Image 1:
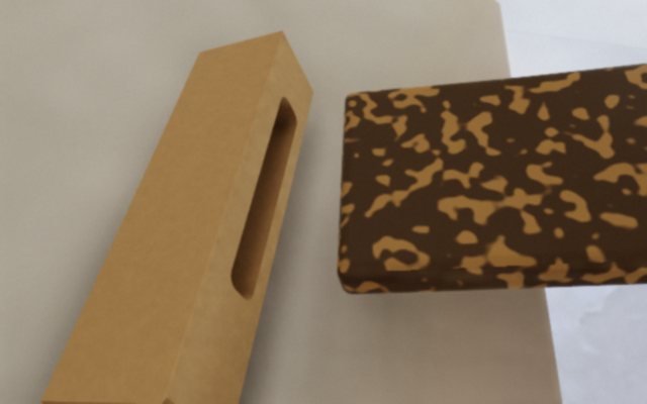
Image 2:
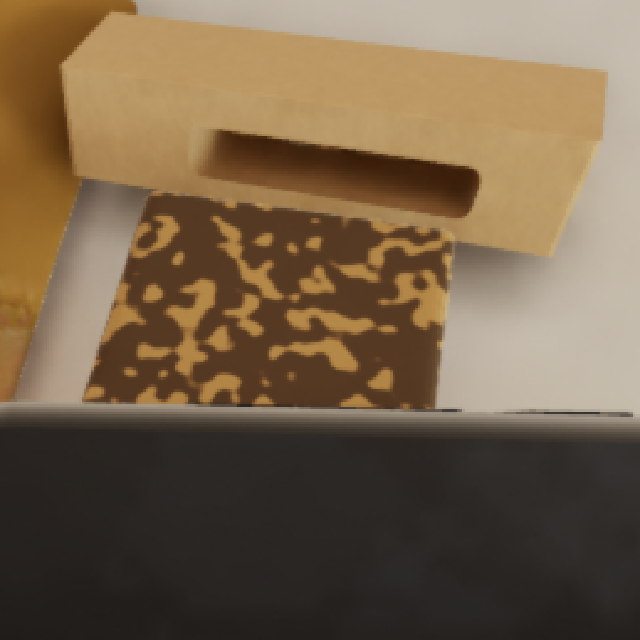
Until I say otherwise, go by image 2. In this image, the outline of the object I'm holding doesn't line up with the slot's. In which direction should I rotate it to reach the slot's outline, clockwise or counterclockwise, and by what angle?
Counterclockwise, 3°.

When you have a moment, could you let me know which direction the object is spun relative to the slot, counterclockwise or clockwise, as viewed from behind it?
Clockwise

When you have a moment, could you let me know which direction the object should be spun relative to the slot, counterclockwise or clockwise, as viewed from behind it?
Counterclockwise

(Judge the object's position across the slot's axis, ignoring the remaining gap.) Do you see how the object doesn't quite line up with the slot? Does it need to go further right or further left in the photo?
It needs to go further right.

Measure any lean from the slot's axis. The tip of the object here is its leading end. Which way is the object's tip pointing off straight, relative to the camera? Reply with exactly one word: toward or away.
toward

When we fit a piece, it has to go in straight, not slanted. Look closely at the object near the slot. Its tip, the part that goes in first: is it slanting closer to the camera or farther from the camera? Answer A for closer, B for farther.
A

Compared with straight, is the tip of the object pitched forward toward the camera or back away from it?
The tip is pitched forward toward the camera.

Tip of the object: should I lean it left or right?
Right.

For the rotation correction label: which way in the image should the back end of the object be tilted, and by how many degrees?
Left, 9°

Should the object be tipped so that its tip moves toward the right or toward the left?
Its tip should move toward the right.
